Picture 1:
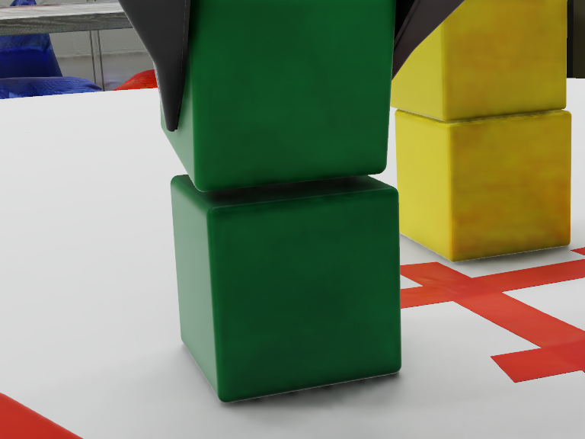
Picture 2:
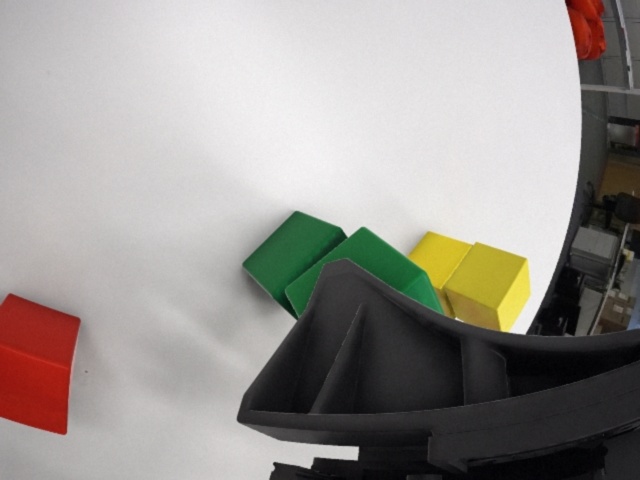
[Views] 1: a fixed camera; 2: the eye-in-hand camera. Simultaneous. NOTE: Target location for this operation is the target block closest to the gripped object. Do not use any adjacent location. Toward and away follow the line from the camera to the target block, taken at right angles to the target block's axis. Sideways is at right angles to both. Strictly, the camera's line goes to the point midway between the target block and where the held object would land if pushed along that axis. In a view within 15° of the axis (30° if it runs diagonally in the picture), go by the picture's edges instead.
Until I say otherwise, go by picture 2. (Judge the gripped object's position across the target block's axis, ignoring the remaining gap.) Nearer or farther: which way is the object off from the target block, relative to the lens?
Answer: Farther

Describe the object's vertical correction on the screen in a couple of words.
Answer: Move it down

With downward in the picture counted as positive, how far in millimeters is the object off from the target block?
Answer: -6 mm

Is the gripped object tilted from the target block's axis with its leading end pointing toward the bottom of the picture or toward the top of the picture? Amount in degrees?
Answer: up, 11 degrees

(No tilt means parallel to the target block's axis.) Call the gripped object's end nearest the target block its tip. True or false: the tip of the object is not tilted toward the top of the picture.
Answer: False

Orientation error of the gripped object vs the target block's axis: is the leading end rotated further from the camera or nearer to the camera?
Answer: further

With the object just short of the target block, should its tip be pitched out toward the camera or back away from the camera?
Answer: Out toward the camera
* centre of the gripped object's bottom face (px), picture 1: [268, 152]
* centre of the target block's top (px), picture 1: [277, 179]
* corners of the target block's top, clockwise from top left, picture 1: [169, 174], [333, 156], [399, 185], [208, 208]
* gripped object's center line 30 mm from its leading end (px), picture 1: [268, 42]
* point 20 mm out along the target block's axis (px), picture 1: [273, 104]
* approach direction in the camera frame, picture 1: [0.05, 0.97, 0.23]
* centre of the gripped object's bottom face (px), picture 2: [346, 286]
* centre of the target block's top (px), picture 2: [332, 290]
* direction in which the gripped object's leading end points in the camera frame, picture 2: [-0.38, -0.39, 0.84]
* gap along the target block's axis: 0.007 m
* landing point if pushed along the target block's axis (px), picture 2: [339, 282]
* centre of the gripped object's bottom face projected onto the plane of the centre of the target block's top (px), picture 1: [269, 176]
